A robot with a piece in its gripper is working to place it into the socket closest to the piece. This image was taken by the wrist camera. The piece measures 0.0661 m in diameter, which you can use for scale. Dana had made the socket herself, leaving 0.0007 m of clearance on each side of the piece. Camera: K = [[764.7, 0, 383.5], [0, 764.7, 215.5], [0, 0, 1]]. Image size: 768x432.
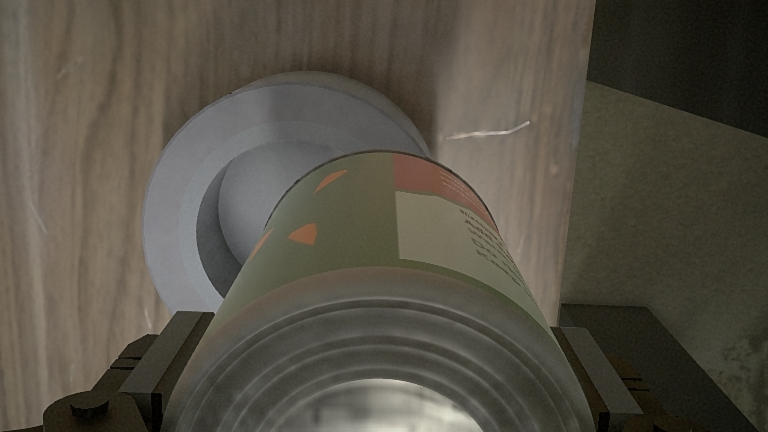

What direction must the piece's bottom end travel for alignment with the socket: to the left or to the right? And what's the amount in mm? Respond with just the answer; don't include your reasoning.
Left, 27.1 mm
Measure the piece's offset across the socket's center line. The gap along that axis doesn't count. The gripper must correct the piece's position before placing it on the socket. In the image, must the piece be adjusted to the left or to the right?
To the left
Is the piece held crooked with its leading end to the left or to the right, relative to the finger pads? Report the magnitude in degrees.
0°
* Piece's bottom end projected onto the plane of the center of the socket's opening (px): (381, 218)
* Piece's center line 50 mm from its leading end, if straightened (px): (380, 347)
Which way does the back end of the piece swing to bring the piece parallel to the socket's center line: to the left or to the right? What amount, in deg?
0°
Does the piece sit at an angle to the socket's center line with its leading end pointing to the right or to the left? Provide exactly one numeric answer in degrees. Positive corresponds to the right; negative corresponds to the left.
0
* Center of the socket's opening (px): (295, 237)
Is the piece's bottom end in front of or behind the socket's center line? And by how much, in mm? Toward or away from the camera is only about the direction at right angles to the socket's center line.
In front, 12.8 mm
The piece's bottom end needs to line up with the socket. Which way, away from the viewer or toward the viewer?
Away
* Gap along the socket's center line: 52.9 mm
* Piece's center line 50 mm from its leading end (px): (380, 345)
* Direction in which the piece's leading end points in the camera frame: [0.00, -0.25, 0.97]
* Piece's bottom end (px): (381, 269)
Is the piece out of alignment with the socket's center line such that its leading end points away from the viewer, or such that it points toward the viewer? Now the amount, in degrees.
0°
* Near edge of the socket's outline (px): (314, 141)
